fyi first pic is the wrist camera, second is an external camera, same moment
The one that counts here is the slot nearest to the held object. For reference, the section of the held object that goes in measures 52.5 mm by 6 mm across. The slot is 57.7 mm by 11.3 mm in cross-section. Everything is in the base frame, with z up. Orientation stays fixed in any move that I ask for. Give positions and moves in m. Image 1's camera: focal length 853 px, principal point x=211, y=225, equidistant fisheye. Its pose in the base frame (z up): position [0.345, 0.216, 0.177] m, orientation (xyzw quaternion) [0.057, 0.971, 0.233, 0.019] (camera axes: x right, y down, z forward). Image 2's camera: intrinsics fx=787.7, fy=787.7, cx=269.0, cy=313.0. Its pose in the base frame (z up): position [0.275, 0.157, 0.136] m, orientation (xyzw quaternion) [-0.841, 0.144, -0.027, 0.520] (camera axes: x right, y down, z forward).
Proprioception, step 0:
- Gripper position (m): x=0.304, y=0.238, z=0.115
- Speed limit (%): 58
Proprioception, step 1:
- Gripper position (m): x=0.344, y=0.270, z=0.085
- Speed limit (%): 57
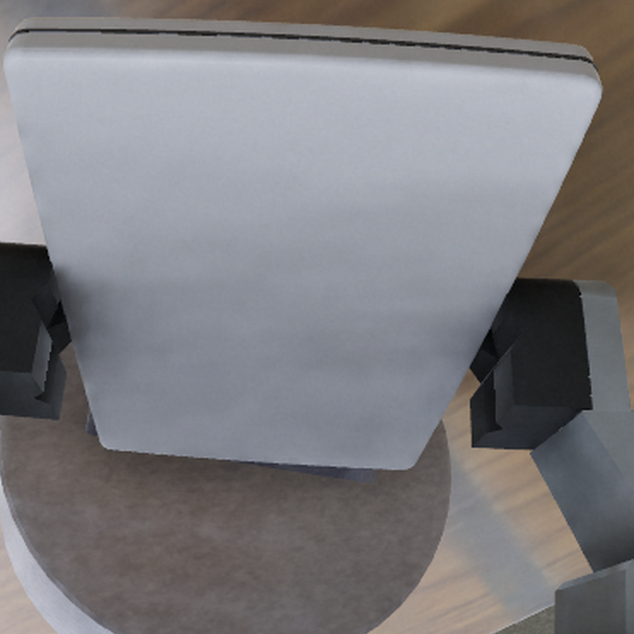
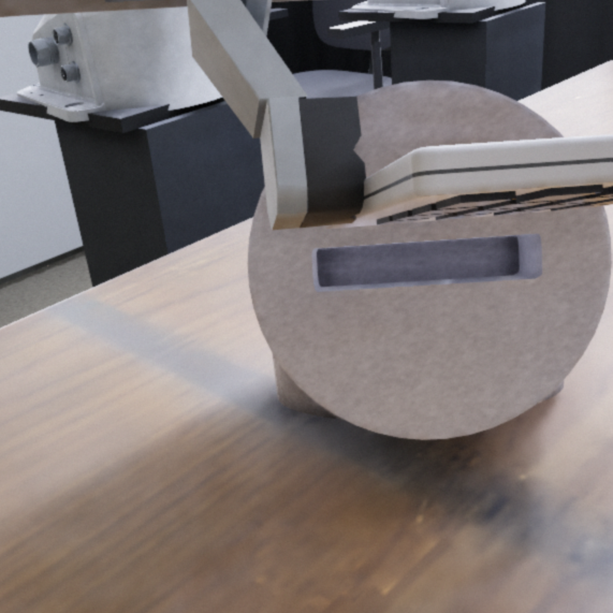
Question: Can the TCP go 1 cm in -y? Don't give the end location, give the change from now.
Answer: x=0.000, y=-0.010, z=0.000
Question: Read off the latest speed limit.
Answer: 57%
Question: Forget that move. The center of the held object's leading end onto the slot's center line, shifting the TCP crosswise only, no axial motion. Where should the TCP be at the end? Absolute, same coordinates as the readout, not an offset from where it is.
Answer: x=0.342, y=0.265, z=0.073
